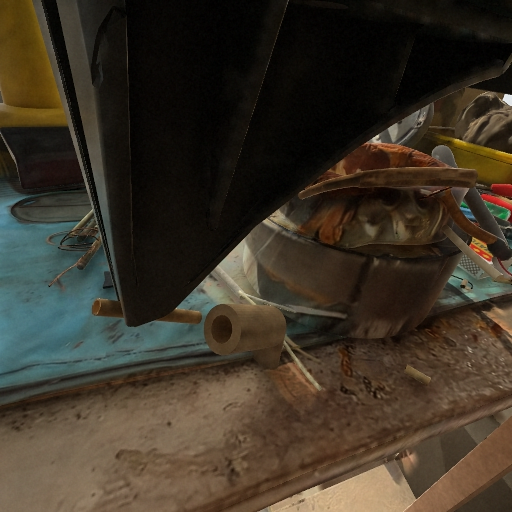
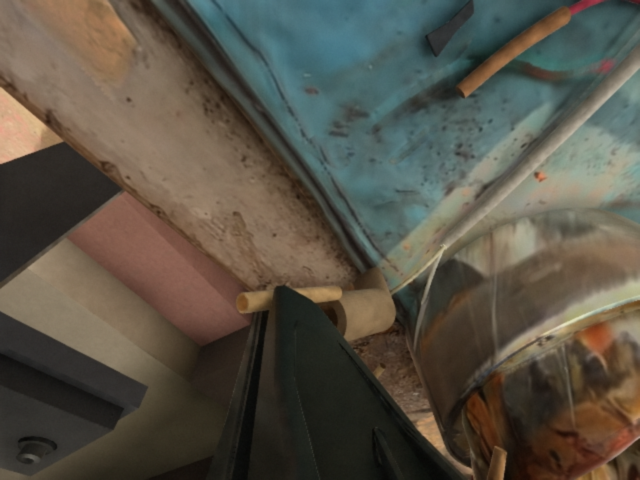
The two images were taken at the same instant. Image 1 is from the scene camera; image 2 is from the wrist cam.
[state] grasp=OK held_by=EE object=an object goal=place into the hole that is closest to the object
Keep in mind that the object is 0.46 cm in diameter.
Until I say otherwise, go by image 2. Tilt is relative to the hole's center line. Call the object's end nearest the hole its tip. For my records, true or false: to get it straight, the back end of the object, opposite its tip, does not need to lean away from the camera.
False
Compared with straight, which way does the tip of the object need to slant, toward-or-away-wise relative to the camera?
Toward the camera
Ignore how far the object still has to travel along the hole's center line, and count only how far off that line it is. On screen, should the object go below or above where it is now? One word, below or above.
below
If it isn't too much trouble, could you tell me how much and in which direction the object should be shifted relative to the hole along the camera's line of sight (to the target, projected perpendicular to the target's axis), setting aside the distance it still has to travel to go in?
7.2 mm away from the camera
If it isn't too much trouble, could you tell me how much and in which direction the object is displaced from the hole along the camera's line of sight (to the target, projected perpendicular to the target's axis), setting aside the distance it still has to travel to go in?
7.2 mm toward the camera
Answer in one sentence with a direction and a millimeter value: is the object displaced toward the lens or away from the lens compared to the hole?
It is displaced 7.2 mm toward the lens.
